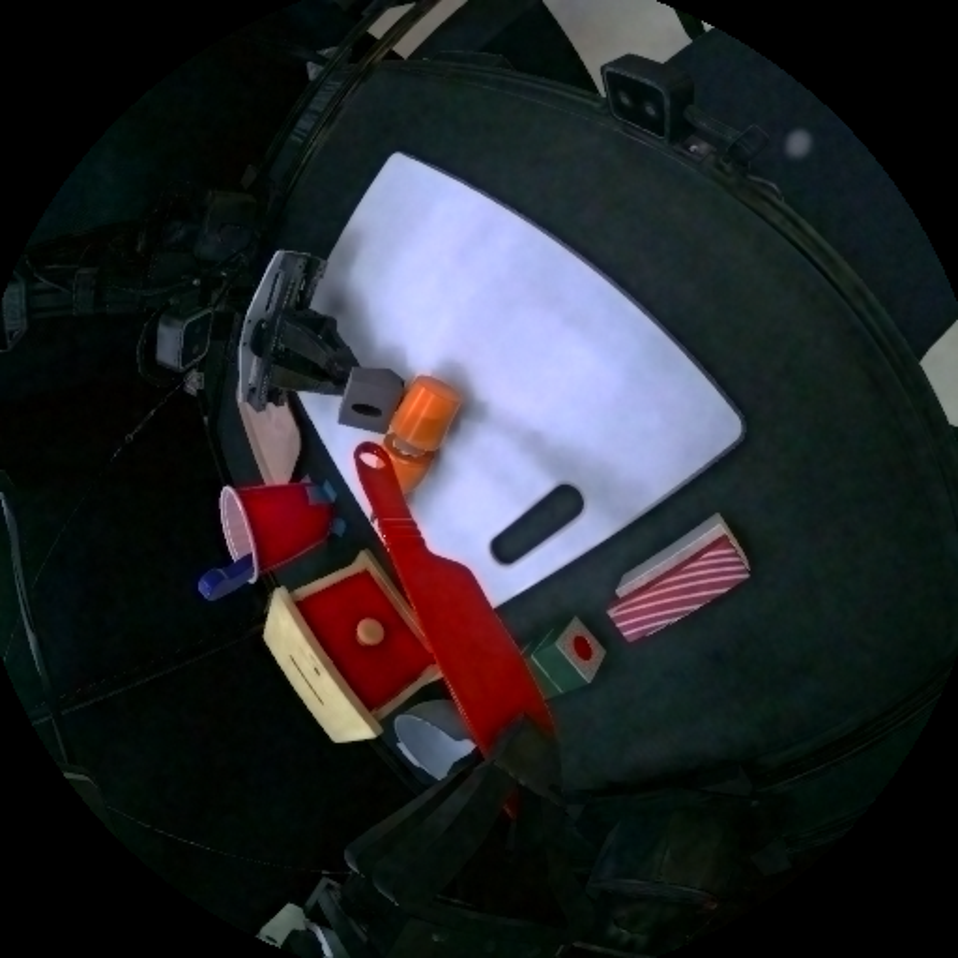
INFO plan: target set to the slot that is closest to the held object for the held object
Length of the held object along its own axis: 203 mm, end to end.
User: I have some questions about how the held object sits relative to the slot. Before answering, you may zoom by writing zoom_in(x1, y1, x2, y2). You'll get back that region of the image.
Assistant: zoom_in(280, 360, 500, 580)
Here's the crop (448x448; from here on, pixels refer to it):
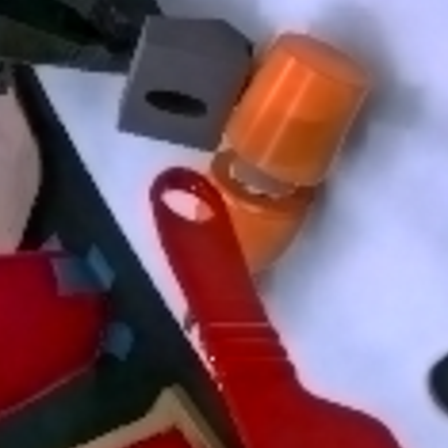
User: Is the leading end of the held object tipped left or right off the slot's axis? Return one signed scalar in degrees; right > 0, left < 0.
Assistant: -14
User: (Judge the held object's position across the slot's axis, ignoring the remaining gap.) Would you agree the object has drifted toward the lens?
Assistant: Yes
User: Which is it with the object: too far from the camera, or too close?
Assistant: Too close to the camera, 3.4 mm.
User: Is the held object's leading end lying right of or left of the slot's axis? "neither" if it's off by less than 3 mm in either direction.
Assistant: neither
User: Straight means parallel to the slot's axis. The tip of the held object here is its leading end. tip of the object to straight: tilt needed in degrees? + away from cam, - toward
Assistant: +3°
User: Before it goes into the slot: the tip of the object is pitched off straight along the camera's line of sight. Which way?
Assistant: Toward the lens
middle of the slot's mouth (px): (177, 103)
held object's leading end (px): (174, 173)
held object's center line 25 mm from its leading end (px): (198, 228)
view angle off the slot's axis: 30°
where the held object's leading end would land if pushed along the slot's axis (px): (173, 95)
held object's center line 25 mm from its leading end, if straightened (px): (176, 227)
